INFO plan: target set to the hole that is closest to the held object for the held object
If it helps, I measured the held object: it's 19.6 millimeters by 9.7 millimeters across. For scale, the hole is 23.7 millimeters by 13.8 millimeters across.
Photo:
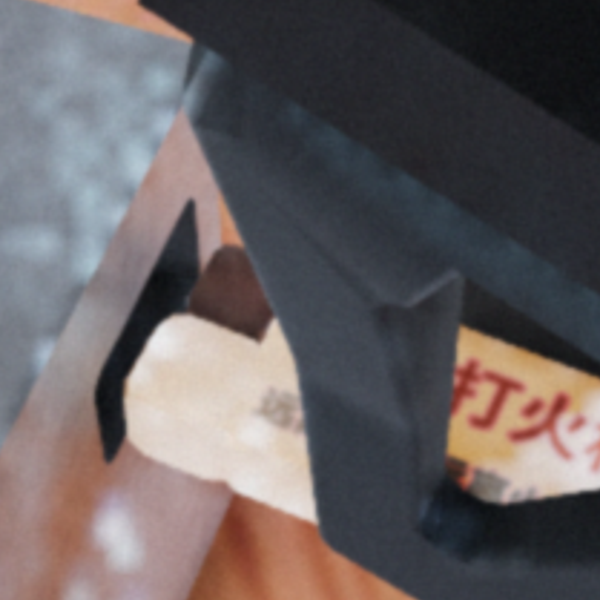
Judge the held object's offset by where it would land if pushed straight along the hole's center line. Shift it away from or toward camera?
Away
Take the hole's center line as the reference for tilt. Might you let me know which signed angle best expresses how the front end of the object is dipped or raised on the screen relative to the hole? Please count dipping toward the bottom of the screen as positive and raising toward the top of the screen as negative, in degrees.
-5°
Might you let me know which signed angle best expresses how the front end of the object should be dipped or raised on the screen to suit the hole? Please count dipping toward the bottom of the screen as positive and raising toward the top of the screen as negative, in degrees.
+5°
